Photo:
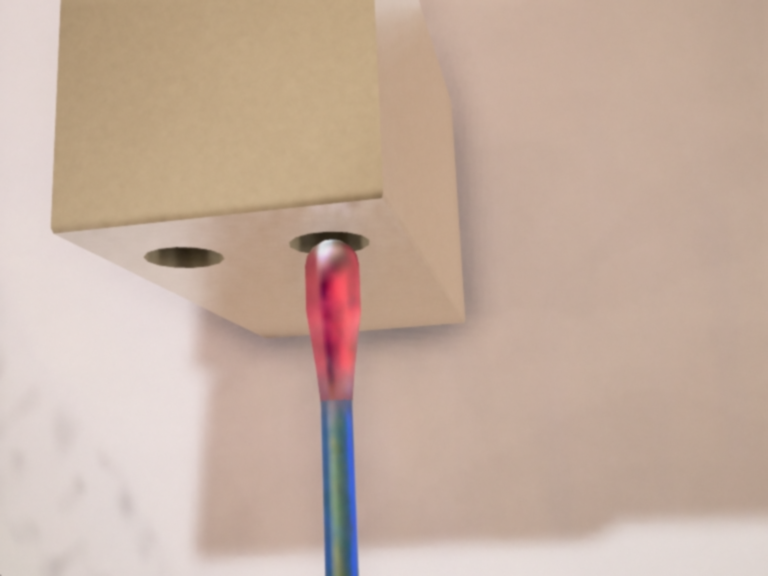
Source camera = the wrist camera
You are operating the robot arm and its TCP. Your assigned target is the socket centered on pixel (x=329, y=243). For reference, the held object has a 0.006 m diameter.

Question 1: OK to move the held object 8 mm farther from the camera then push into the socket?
Yes. It's already straight, so go ahead.

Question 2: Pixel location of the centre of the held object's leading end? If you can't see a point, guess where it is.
(331, 240)

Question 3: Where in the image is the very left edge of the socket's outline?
(288, 244)

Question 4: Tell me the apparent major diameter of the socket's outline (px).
80 px

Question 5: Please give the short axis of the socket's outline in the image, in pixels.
23 px

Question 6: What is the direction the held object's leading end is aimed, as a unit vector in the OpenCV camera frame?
[-0.04, -0.98, 0.22]

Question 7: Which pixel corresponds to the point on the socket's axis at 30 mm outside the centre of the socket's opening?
(337, 500)

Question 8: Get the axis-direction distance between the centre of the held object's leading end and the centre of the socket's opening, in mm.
2 mm

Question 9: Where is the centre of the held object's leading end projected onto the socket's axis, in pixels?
(330, 260)

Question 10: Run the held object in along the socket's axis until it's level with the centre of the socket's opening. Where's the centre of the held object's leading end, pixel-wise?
(330, 222)
